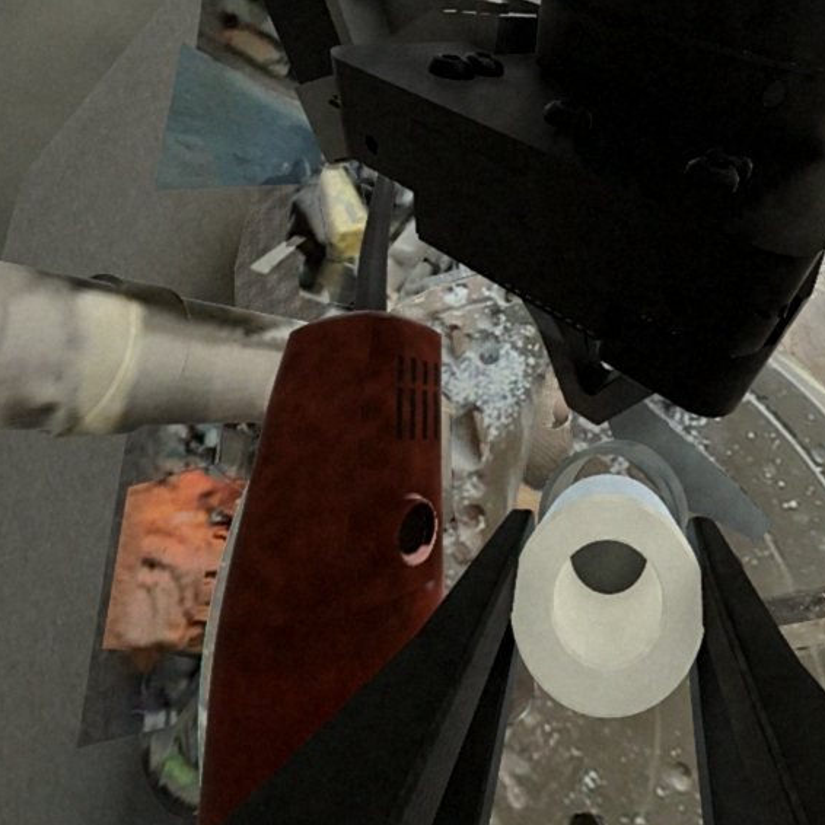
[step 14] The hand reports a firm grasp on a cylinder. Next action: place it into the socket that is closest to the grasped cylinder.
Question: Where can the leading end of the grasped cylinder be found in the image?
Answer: x=608, y=548
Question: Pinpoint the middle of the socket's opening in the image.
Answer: x=605, y=523
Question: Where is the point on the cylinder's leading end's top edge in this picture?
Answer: x=608, y=473
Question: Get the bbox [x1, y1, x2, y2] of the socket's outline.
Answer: [545, 453, 670, 596]
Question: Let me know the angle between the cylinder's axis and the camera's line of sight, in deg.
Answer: 15
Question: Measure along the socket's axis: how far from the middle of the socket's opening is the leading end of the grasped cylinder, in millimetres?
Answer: 8.1 mm
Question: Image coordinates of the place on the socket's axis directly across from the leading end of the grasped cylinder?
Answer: x=596, y=531
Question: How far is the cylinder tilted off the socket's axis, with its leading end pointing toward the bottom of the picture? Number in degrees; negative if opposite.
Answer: 2
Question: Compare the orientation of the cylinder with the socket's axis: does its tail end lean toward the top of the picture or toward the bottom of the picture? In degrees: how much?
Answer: 2 degrees up
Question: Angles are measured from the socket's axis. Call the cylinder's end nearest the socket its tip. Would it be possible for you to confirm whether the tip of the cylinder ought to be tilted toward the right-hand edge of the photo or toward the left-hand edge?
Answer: It ought to be tilted toward the right-hand edge.
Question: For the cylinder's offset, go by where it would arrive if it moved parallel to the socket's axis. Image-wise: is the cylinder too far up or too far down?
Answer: Too far down
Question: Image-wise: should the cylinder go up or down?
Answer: Up
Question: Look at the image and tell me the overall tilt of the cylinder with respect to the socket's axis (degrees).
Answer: 15
